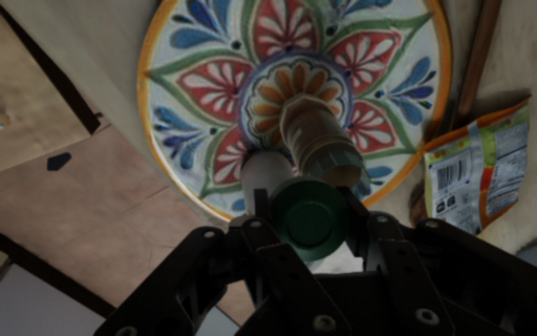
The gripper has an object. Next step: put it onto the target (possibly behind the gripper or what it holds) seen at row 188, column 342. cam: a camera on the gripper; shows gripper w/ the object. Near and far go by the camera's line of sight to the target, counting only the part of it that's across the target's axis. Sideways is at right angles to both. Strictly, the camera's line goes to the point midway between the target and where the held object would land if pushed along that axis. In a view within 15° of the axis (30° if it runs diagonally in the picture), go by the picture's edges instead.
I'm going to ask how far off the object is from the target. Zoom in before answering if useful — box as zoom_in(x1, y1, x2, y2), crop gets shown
zoom_in(170, 50, 440, 320)
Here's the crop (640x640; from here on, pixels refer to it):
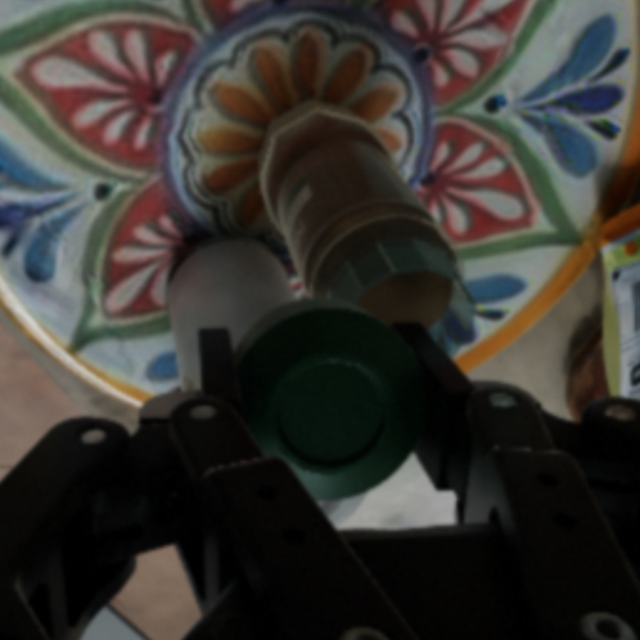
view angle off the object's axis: 20°
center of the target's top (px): [408, 326]
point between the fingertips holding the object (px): [305, 360]
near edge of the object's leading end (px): [276, 307]
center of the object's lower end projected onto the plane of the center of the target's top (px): [302, 342]
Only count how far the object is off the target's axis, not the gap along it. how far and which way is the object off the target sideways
25 mm left
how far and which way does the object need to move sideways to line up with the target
25 mm right
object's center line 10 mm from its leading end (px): [324, 399]
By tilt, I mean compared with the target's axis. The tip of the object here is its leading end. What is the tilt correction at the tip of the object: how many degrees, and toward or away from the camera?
22° toward the camera
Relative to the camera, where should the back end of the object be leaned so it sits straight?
Away from the camera
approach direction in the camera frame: [-0.12, -0.53, 0.84]
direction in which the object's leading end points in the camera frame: [-0.06, -0.17, 0.98]
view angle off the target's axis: 41°
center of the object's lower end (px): [316, 385]
